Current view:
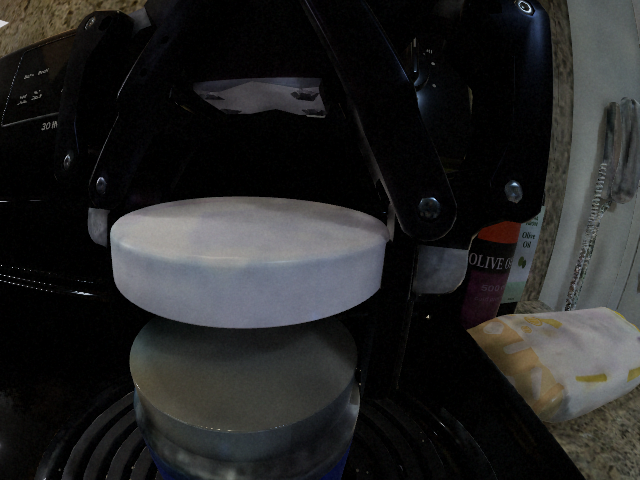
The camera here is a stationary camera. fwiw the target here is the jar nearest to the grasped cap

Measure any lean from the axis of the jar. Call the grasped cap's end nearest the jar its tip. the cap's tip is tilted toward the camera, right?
yes

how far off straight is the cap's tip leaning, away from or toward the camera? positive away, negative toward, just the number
-2°

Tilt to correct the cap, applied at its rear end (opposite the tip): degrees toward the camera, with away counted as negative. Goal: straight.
2°

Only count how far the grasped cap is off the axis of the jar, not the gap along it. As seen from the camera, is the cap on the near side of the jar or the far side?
far

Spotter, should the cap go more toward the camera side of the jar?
Yes

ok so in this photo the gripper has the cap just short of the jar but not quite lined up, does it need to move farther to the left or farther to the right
farther to the left
